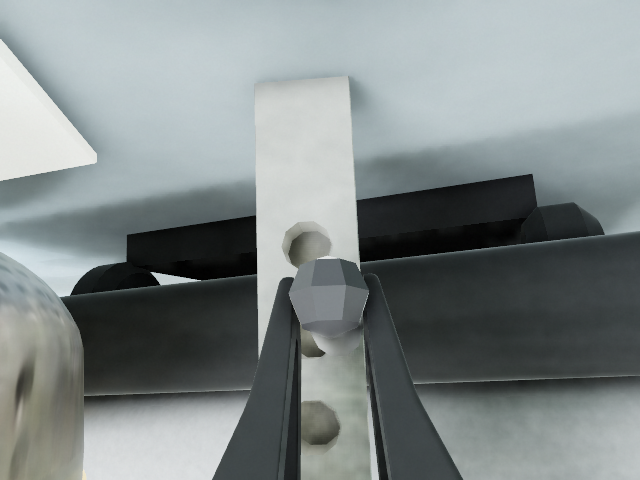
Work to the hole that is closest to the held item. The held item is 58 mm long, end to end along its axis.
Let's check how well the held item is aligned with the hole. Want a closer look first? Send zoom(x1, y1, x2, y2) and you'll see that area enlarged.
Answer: zoom(260, 250, 420, 410)
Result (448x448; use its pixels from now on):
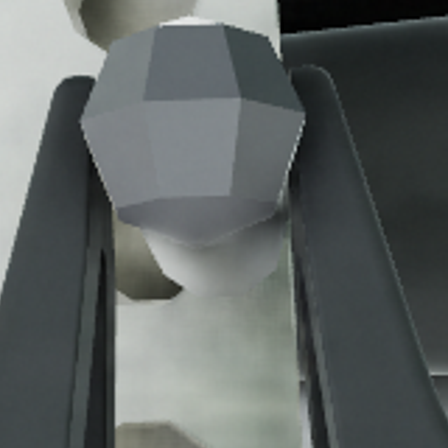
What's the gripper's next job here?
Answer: Swing the held item's back end 9° down in the image, pivoting on its leading end. Move the held item 9.8 mm left. Then slide it straight in.
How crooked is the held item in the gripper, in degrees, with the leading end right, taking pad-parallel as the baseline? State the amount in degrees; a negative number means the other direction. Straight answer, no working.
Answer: 1
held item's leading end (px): (218,230)
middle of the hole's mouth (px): (139,233)
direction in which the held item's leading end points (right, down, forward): [0.07, 0.35, 0.94]
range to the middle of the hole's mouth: 17.5 cm
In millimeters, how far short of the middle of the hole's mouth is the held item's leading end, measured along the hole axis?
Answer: Can't tell exactly when looking along the axis: roughly 0 to 17 mm. A side view would settle it.
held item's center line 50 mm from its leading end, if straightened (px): (191,222)
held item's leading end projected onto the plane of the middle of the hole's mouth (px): (220,231)
